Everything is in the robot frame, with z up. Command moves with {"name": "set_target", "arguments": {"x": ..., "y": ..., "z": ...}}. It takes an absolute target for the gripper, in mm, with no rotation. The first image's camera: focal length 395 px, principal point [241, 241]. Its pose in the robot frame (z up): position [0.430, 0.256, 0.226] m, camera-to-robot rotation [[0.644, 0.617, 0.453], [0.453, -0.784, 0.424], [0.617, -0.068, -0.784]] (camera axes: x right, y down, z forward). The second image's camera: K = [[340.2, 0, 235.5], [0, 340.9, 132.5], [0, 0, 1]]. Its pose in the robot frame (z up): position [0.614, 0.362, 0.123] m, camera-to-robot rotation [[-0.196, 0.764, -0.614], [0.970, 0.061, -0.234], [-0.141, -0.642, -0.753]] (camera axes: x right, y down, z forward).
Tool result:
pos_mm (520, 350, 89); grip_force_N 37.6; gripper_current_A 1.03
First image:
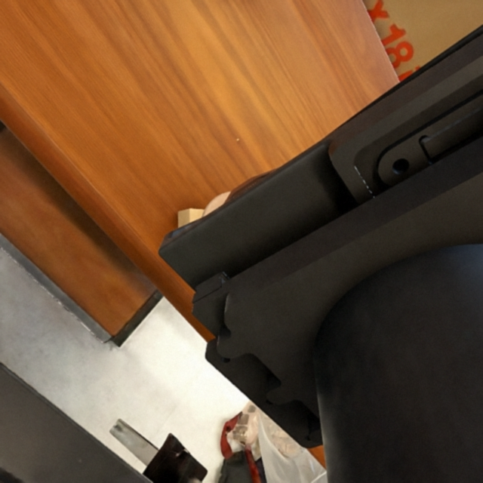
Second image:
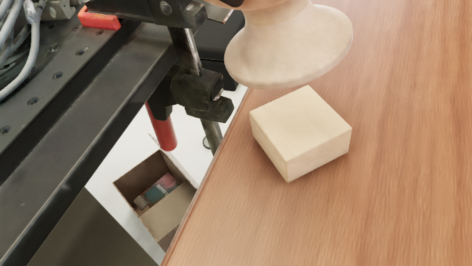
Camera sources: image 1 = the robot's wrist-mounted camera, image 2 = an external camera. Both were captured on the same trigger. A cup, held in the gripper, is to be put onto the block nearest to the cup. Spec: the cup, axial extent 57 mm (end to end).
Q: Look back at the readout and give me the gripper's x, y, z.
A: (520, 350, 89)
